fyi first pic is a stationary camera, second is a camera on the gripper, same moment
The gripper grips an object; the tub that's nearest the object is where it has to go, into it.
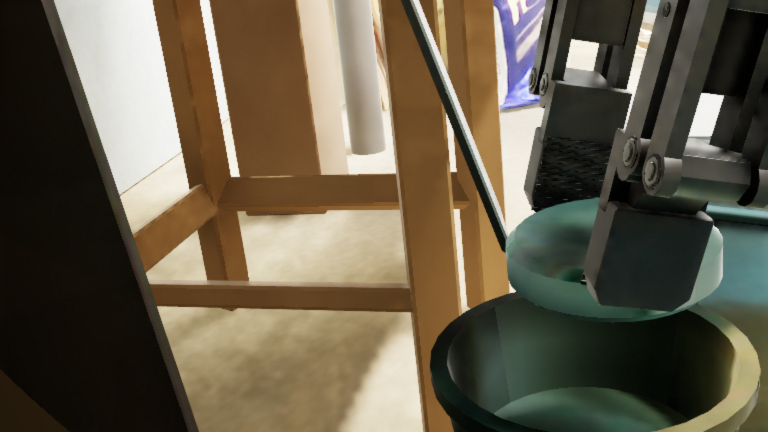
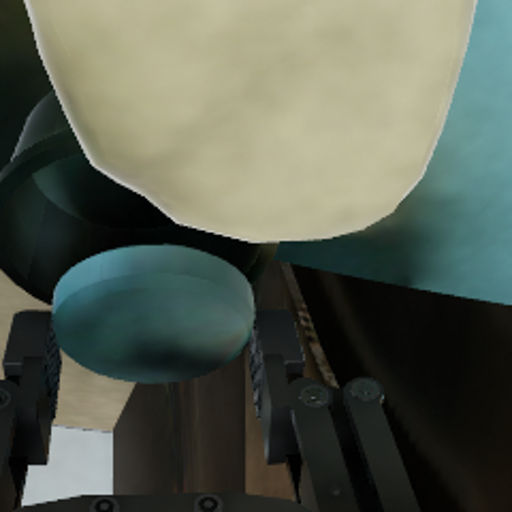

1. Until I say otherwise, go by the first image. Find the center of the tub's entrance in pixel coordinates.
[587, 351]
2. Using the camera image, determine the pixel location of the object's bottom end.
[611, 277]
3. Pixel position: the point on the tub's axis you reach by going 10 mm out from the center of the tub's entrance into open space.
[586, 312]
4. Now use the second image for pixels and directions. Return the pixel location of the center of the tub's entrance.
[132, 240]
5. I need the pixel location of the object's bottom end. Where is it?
[153, 298]
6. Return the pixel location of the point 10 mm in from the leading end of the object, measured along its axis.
[153, 335]
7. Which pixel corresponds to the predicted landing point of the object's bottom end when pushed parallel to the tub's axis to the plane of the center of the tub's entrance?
[152, 229]
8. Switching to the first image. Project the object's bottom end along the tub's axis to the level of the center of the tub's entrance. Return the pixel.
[612, 360]
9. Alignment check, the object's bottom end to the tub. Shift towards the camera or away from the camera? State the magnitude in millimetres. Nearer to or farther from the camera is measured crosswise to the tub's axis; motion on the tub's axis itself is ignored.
away, 3.4 mm
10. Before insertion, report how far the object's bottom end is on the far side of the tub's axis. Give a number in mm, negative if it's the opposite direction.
-3.4
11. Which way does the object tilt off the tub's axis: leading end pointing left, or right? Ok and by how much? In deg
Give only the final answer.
right, 0.9°
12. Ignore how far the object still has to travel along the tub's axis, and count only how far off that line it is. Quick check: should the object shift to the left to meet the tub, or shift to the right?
It should shift to the left.
